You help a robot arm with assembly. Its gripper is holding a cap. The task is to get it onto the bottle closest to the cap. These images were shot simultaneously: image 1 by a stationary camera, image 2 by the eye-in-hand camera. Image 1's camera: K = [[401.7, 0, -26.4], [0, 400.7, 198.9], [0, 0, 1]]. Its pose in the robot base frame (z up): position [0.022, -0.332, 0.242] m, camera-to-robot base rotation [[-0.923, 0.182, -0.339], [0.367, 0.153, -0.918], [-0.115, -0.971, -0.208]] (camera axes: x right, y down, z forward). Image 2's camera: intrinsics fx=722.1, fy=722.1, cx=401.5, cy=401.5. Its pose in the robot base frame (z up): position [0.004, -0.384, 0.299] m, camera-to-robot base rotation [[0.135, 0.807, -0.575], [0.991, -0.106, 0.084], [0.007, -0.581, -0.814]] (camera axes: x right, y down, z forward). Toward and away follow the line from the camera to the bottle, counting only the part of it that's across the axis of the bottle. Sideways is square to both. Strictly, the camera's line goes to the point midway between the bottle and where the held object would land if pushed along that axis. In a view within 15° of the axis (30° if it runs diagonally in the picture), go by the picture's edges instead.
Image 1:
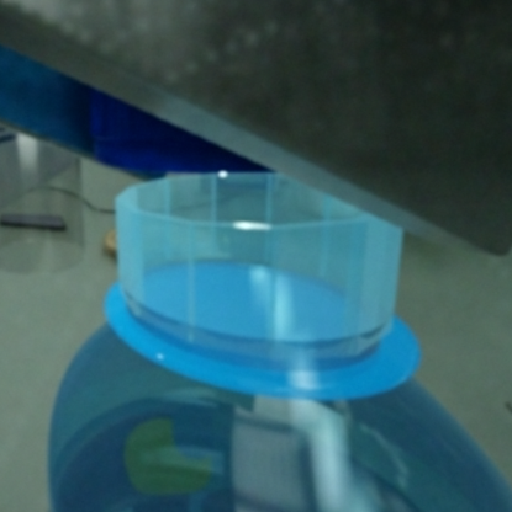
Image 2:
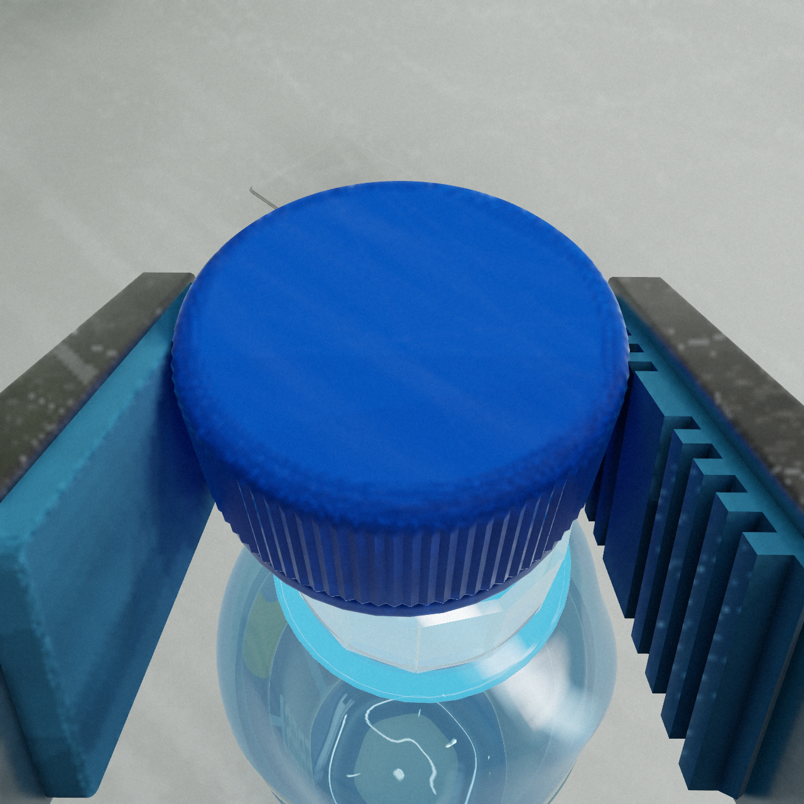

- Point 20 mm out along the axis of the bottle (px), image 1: [240, 61]
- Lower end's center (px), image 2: [400, 441]
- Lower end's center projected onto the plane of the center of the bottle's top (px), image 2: [400, 468]
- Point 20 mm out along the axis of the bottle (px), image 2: [434, 370]
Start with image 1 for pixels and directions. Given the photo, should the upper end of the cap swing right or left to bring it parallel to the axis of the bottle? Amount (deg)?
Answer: Left, 1°
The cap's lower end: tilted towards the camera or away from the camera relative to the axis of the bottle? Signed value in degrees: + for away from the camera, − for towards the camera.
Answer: -1
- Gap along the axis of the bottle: 6.0 mm
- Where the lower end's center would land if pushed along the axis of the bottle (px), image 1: [225, 190]
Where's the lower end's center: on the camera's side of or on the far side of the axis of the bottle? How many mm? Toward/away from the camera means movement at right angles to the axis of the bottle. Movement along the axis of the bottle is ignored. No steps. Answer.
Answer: Far side, 2.8 mm
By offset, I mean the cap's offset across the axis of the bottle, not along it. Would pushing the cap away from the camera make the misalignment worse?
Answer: Yes
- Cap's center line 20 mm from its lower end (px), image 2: [400, 317]
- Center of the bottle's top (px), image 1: [237, 194]
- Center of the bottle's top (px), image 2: [426, 475]
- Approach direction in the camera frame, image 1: [0.12, 0.97, 0.21]
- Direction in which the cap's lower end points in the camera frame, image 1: [0.09, 0.98, 0.20]
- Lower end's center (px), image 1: [226, 153]
